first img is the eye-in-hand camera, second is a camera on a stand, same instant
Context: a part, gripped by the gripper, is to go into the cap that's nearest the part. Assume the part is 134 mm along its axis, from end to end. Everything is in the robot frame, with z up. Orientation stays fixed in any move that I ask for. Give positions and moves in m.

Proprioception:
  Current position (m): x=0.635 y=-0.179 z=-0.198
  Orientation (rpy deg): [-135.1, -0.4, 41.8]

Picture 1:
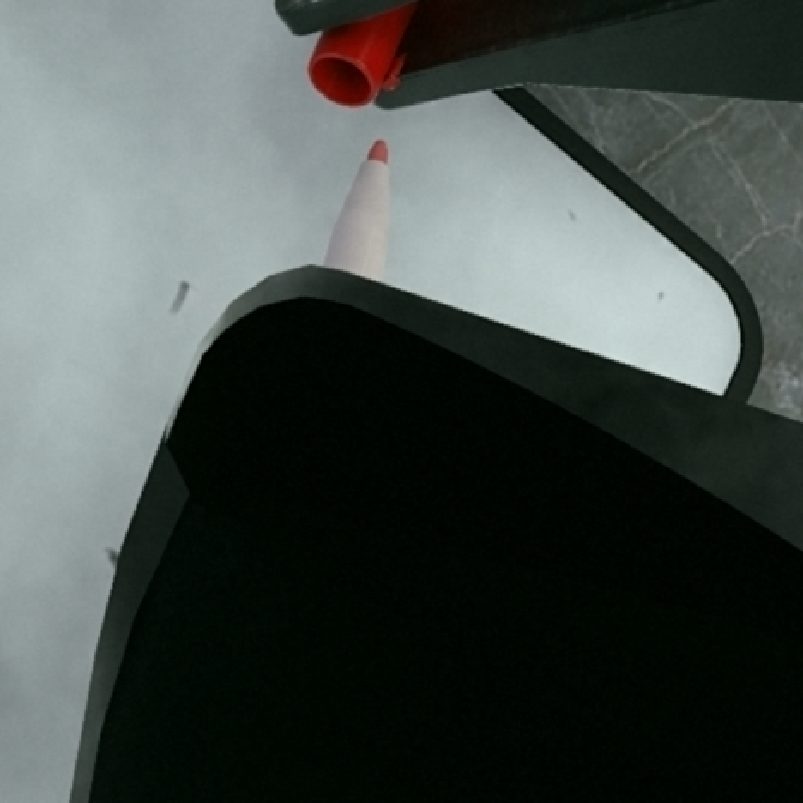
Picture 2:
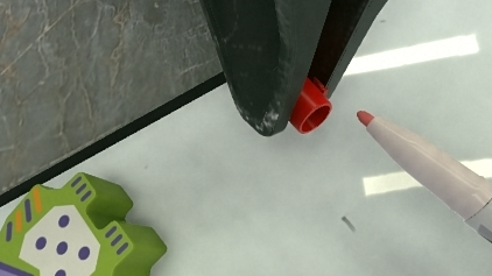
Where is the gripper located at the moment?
x=0.635 y=-0.179 z=-0.198
